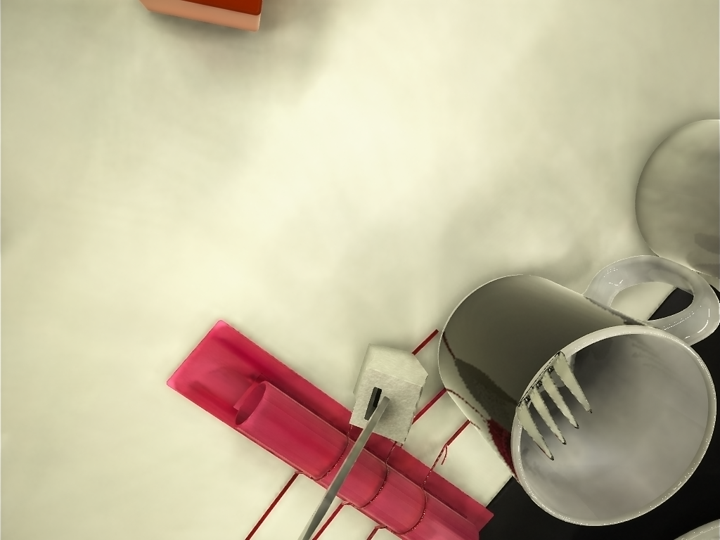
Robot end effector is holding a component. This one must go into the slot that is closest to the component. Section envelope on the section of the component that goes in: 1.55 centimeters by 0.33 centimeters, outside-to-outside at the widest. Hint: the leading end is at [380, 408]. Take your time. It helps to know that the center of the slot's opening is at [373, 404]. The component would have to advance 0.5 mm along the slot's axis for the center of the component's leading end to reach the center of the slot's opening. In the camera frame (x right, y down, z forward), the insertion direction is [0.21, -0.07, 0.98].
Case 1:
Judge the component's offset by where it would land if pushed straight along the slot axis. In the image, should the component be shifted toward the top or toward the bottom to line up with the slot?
Toward the top

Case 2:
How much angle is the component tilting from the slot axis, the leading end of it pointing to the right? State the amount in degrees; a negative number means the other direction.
-1

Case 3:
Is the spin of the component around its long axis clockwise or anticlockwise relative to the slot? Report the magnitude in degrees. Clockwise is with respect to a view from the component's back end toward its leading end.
15 deg clockwise

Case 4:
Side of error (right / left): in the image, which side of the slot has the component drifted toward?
Right

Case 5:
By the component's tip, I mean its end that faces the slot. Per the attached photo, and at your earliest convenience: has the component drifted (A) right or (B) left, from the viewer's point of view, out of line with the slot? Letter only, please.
A
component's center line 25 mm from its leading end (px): [370, 425]
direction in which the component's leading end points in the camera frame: [0.20, -0.06, 0.98]
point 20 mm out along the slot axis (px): [364, 416]
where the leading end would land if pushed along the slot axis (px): [380, 408]
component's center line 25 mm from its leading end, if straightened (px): [369, 425]
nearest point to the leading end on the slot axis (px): [372, 404]
